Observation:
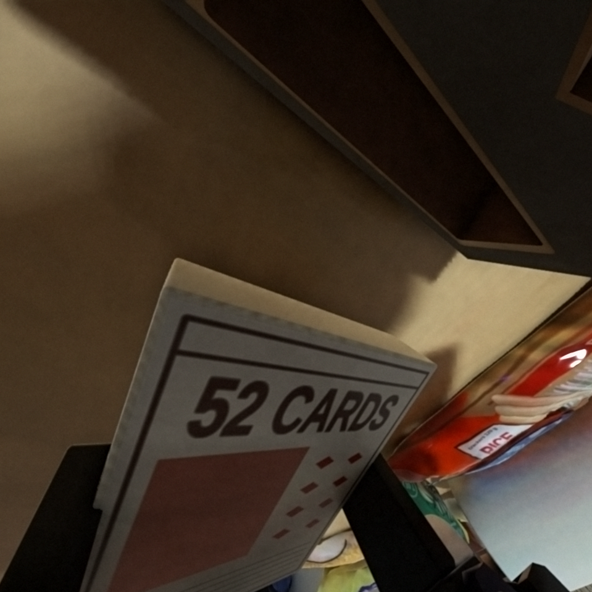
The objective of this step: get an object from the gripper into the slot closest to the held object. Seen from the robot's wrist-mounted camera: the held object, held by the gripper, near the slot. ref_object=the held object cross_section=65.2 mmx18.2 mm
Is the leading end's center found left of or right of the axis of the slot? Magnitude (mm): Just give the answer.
Right, 2.5 mm
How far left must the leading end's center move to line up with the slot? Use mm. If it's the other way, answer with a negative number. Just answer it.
2.5
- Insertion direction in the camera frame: [0.43, -0.88, -0.20]
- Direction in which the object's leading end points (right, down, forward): [0.44, -0.87, -0.21]
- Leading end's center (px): (335, 322)
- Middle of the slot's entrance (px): (408, 152)
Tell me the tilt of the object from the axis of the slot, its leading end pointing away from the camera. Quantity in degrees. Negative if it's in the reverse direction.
-1
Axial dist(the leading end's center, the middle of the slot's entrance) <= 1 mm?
No
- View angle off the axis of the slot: 61°
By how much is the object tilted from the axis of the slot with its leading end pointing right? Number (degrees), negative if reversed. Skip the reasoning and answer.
0
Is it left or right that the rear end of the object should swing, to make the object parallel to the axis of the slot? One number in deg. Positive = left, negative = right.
0
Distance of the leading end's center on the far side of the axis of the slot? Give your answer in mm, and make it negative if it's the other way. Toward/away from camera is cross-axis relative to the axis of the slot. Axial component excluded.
6.6
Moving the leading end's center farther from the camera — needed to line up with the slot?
No
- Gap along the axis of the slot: 32.7 mm
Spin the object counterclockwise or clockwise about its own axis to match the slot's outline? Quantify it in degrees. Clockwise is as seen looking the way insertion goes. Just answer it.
Counterclockwise, 6°
